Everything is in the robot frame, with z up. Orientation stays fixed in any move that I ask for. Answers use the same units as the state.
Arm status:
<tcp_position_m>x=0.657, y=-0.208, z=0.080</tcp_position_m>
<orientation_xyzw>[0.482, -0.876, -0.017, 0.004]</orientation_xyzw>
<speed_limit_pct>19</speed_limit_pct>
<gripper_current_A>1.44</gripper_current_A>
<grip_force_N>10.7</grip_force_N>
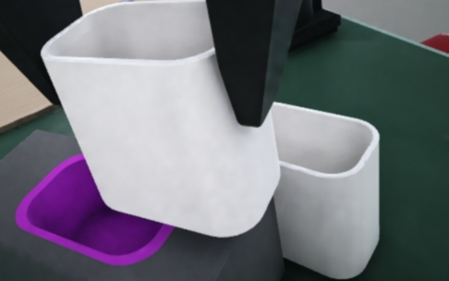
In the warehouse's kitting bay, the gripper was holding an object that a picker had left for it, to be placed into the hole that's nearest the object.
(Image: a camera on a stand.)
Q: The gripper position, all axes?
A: x=0.657, y=-0.208, z=0.080
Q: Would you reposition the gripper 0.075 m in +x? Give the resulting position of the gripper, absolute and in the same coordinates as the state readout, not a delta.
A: x=0.732, y=-0.208, z=0.080
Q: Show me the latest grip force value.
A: 10.7 N
